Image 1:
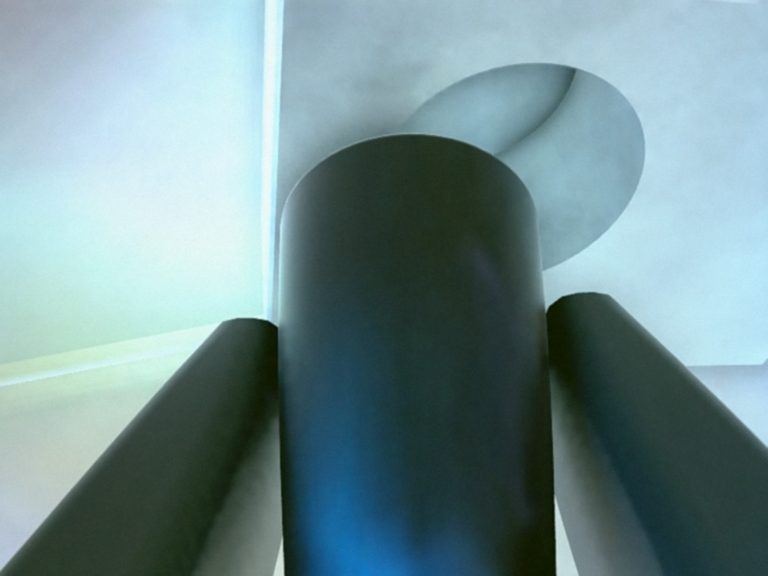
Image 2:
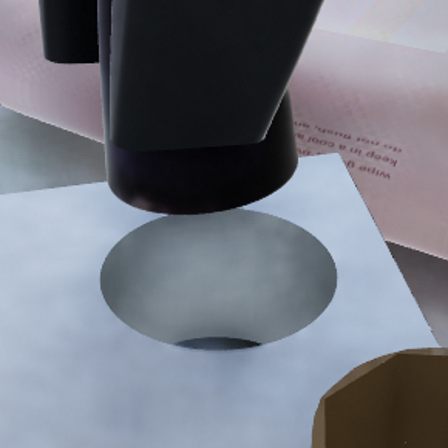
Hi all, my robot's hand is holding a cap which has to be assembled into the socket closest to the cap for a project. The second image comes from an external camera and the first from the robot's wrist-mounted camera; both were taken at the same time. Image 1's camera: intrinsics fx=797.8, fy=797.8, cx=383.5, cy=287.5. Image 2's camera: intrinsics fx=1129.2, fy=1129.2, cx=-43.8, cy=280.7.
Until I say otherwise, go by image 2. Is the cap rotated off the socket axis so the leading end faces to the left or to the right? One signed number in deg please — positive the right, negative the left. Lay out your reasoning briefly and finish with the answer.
Leading end at (201, 171)
10 mm back along its center line: (193, 96)
If it were straight, that would be at (199, 99)
The difference has a component of 6.2 px to the left
At about 8.72 px/mm, that's 6.2 / 8.72 = 0.7 mm
Its back end leans asin(0.7 / 10) = 4° that way, so its leading end points to the right
So: 4
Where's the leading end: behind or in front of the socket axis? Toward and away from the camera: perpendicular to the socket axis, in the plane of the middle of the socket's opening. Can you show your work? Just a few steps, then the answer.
Image 2: leading end at (201, 171), socket at (215, 273)
Image 1: leading end at (408, 231), socket at (507, 186)
Let g be the gap along the axis, d the offset away from image 2's camera, and s the offset to the right in image 2
s ≈ -1.5 mm
In image 2 it looks 12.5 mm out along the axis: 0.79 g + 0.61 d = 12.5
In image 1 it looks 0.7 mm out along the axis: 0.67 g - 0.46 d - 0.58 s = 0.7
Solving: g = 7.3 mm, d = 11.0 mm
So: Behind
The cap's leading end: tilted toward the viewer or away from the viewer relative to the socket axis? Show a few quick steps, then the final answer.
If it were straight, the cap would be seen about 57° from end-on
It's seen about 63° from end-on
Its back end leans 63 - 57 = 6° away from the viewer, so its leading end points toward the viewer
So: Toward
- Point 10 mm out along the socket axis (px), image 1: (533, 256)
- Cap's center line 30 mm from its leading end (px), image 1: (419, 556)
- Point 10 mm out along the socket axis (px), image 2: (215, 203)
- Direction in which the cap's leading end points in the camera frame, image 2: [0.20, 0.84, 0.50]
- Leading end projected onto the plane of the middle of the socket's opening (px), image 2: (202, 220)
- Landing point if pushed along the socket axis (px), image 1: (397, 181)
